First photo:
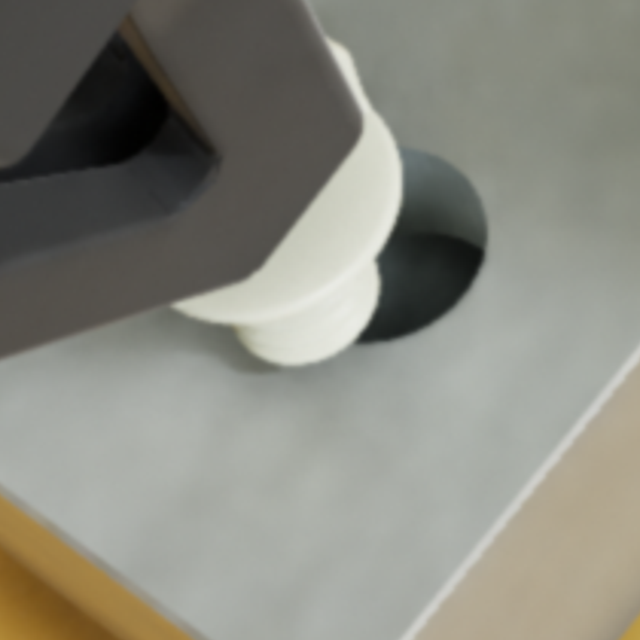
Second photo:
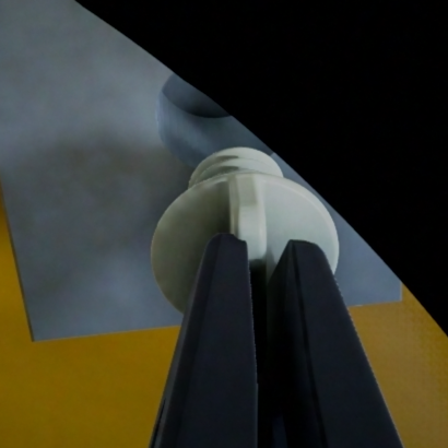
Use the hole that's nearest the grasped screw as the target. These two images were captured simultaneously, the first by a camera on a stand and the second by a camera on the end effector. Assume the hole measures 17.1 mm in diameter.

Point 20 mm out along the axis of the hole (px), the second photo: [240, 208]
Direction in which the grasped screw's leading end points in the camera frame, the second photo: [-0.05, -0.39, 0.92]
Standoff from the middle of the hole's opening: 0.004 m
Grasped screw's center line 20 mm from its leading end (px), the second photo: [250, 284]
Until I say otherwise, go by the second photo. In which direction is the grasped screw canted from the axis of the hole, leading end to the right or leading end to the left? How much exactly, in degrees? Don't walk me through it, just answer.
Right, 1°
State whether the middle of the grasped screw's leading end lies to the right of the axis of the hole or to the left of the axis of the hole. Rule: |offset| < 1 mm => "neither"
neither
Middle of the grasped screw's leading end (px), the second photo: [236, 182]
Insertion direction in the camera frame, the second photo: [-0.07, -0.42, 0.90]
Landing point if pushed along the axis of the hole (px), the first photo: [317, 324]
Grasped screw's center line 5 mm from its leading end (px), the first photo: [292, 270]
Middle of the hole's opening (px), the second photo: [224, 113]
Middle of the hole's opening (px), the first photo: [376, 243]
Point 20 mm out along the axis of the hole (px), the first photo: [316, 109]
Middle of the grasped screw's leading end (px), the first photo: [307, 303]
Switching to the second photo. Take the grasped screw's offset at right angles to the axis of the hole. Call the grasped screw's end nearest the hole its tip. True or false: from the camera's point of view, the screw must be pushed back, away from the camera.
False
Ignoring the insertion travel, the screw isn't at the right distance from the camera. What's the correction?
Bring it closer to the camera.
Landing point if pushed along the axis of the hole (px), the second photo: [234, 167]
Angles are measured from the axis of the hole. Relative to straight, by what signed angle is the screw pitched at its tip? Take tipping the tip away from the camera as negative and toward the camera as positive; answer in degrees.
-3°
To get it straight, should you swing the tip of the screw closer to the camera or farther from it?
closer
